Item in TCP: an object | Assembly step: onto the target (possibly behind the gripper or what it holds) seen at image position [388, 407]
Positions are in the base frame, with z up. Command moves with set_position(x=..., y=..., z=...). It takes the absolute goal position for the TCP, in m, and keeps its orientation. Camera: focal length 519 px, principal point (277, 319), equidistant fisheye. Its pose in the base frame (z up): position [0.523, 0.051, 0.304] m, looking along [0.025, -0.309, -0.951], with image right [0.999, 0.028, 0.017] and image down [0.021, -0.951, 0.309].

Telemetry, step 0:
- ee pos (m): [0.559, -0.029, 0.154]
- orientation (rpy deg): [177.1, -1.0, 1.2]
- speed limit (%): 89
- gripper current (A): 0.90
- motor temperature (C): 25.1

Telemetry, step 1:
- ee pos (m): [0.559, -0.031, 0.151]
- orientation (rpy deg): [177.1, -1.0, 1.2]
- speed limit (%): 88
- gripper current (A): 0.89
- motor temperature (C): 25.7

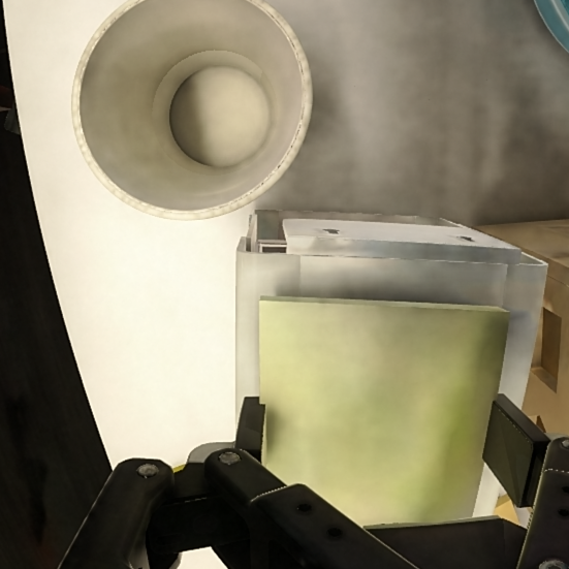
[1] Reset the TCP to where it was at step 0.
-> set_position(x=0.559, y=-0.029, z=0.154)
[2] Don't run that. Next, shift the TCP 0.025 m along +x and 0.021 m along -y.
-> set_position(x=0.584, y=-0.052, z=0.151)
